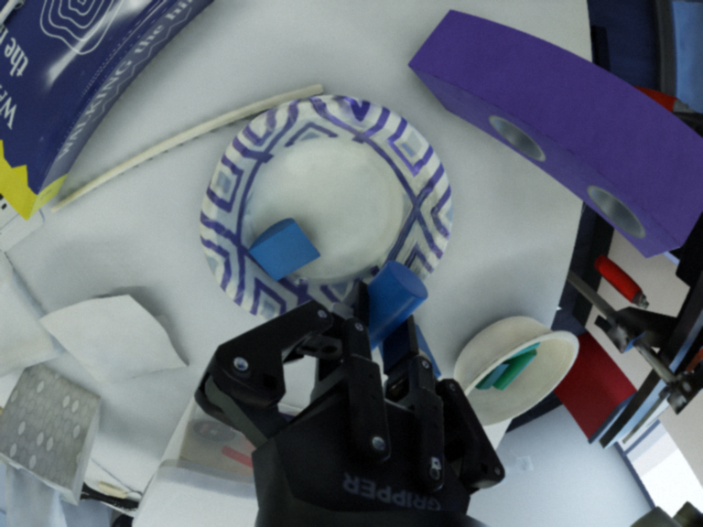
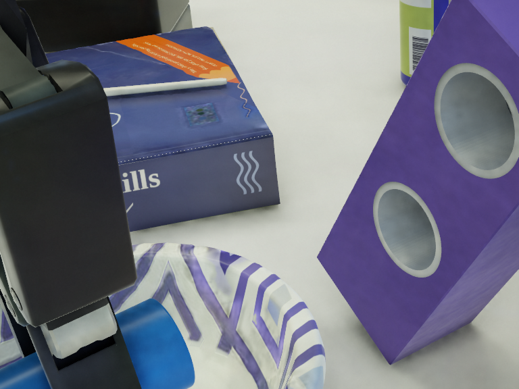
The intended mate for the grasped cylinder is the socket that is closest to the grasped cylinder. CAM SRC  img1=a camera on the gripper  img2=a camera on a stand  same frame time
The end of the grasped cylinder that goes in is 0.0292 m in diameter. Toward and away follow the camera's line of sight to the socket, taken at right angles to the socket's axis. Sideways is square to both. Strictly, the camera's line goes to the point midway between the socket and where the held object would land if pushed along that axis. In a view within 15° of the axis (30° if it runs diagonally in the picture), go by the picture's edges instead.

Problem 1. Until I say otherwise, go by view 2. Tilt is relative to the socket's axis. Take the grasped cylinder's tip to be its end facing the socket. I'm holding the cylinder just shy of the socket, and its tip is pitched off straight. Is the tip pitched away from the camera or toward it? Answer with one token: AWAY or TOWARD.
TOWARD
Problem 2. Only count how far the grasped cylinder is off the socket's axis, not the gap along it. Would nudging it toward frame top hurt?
No
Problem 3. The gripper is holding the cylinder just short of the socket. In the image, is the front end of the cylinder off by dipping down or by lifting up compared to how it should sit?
up
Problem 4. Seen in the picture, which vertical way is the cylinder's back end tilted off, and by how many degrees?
Down, 3°
